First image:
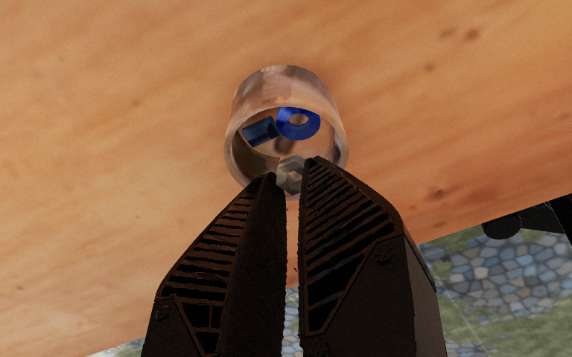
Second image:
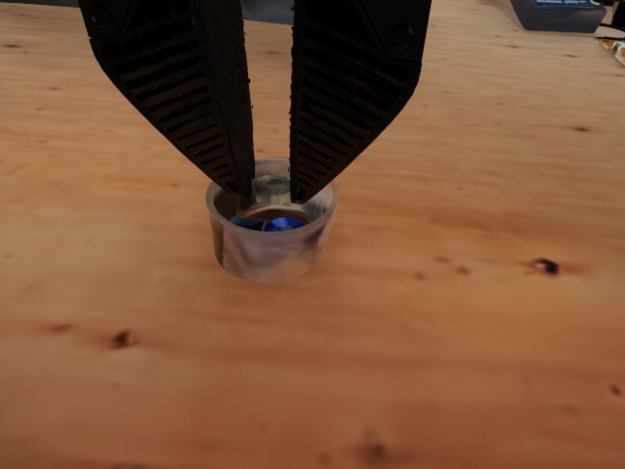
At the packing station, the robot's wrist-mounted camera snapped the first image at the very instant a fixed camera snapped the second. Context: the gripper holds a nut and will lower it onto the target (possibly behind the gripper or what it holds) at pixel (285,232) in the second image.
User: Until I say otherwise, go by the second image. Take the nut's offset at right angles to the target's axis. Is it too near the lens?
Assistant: Yes

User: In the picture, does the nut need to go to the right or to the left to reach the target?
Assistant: It needs to go to the right.

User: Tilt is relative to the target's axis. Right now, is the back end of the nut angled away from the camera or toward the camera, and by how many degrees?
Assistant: Away from the camera, 16 degrees
